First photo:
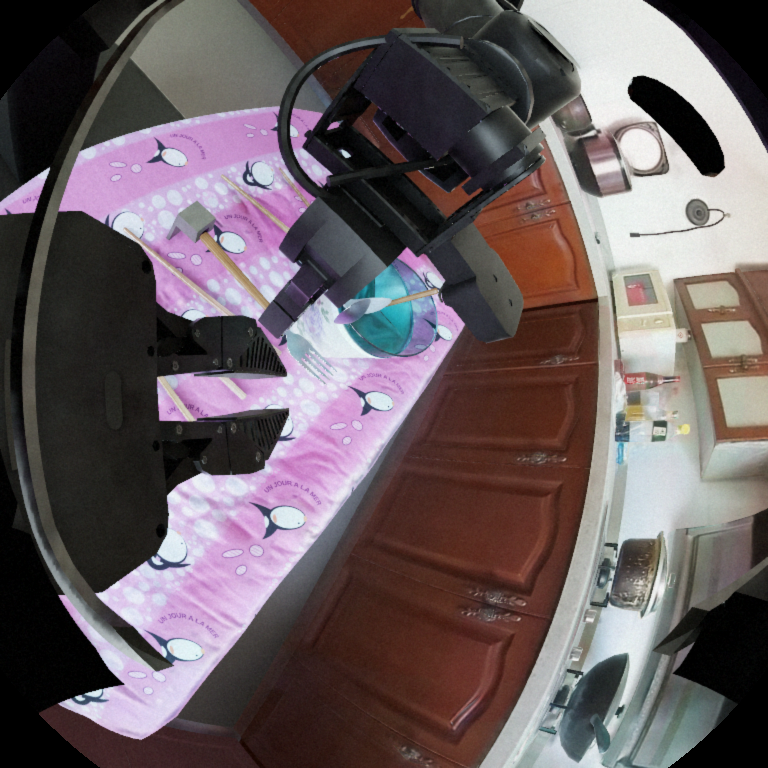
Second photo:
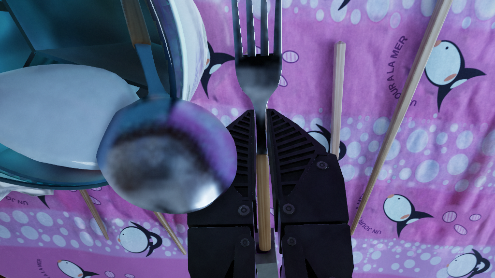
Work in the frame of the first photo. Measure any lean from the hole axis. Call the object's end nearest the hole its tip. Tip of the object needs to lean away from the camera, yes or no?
Yes

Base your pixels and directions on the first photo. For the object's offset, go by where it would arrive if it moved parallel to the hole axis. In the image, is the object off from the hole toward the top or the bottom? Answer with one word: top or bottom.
bottom

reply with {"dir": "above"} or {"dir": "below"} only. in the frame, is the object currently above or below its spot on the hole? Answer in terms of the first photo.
{"dir": "below"}

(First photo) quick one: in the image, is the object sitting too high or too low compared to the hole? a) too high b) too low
b

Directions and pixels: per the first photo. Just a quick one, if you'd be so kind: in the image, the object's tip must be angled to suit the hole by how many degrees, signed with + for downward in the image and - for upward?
+5.9°

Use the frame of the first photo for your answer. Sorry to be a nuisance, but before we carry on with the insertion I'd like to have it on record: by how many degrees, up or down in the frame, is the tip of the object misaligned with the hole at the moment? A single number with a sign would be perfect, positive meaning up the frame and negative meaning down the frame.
+5.9°

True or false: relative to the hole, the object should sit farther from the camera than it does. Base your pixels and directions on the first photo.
True
